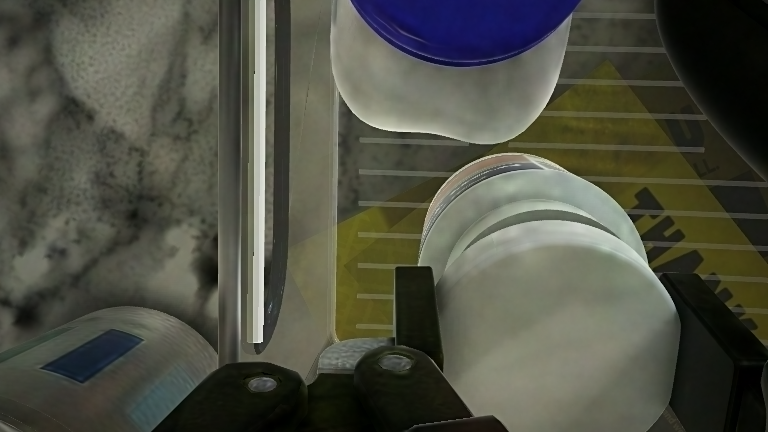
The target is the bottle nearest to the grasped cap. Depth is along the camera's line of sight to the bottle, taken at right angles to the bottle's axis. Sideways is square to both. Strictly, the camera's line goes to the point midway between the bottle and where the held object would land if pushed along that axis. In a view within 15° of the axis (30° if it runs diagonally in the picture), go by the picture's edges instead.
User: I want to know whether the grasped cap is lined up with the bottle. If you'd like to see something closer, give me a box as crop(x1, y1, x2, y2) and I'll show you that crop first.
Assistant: crop(320, 12, 740, 432)
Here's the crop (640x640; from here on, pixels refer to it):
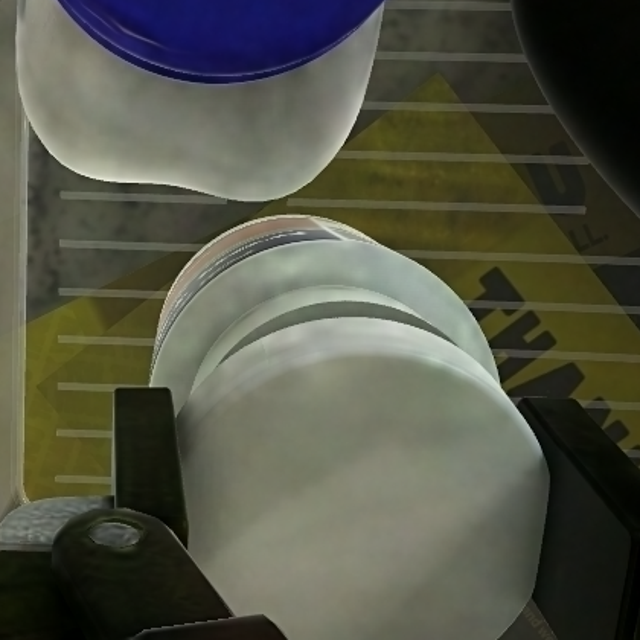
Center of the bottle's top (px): x=344, y=456
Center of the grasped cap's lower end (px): x=341, y=492
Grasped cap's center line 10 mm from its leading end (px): x=355, y=530
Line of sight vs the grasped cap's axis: 28.3°
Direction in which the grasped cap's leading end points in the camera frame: [0.01, -0.33, 0.95]
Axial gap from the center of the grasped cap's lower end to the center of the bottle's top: 6.7 mm
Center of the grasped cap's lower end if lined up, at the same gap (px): x=350, y=470
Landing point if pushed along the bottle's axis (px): x=335, y=477
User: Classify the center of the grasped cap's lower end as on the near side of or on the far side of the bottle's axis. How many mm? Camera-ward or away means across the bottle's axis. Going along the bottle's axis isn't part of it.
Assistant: Far side, 2.2 mm
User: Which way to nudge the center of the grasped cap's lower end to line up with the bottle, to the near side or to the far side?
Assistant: Near side
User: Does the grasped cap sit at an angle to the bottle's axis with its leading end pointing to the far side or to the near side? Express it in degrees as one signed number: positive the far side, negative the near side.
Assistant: -10.9
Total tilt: 10.9°
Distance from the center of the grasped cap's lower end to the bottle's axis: 3.0 mm
